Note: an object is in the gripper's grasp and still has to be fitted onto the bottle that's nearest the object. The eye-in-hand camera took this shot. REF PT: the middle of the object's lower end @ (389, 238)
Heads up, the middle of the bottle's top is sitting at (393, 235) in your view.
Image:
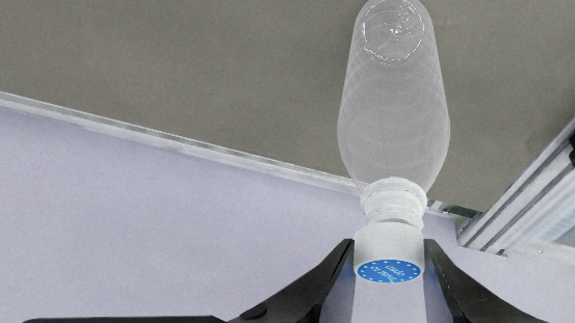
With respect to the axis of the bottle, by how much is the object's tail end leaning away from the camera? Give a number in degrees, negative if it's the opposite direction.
8.1
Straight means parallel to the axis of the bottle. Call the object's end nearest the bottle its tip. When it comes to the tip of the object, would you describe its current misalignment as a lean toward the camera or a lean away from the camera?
Toward
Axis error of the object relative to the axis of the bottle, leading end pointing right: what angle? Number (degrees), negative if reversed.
-0.5
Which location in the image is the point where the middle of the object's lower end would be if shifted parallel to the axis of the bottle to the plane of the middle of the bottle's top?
(389, 232)
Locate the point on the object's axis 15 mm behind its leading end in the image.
(388, 271)
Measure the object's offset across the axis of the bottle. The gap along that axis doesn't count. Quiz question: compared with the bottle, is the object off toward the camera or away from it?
Toward it
